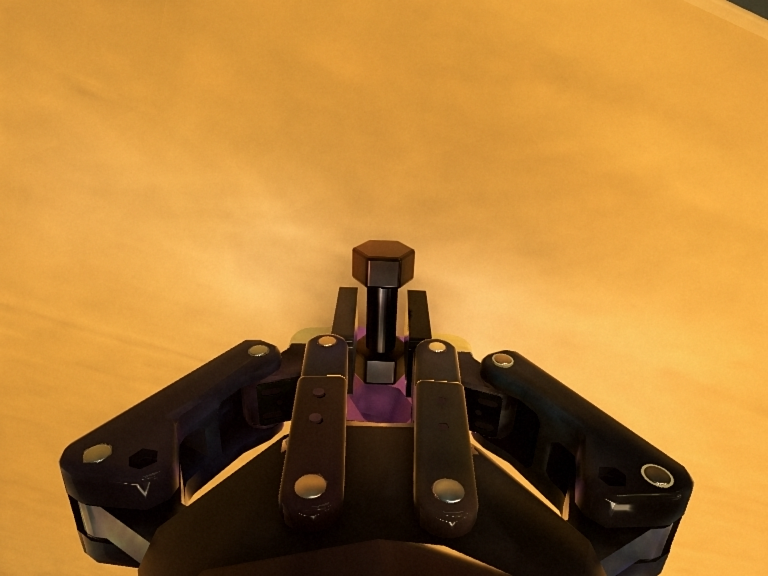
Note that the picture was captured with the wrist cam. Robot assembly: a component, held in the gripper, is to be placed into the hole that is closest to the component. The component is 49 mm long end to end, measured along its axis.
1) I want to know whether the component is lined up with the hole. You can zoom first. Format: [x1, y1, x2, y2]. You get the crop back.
[250, 140, 530, 420]
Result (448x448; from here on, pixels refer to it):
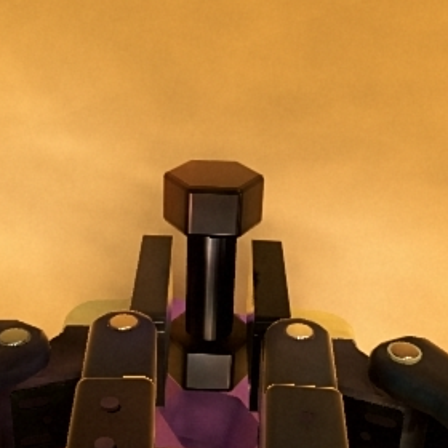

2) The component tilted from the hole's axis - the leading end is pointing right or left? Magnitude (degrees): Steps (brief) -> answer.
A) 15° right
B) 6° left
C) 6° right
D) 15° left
Leading end at (207, 372)
30 mm back along its center line: (211, 255)
If it were straight, that would be at (245, 262)
The difference has a component of 34.5 px left
At about 4.56 px/mm, that's 34.5 / 4.56 = 7.6 mm
Its tail end leans asin(7.6 / 30) = 15° that way, so its leading end points right
So: A

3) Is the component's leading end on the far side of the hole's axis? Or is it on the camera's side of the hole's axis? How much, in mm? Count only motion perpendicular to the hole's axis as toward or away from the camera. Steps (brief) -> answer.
Leading end at (207, 372), hole at (212, 421)
Gap along the axis ≈ 13.8 mm
Pushed straight in, it lands at (191, 418)
Its miss has a component of 5.1 px towards the camera
Scale that way ≈ 2.49 px/mm
Offset = 5.1 / 2.49 = 2.0 mm
So: camera's side, 2.0 mm
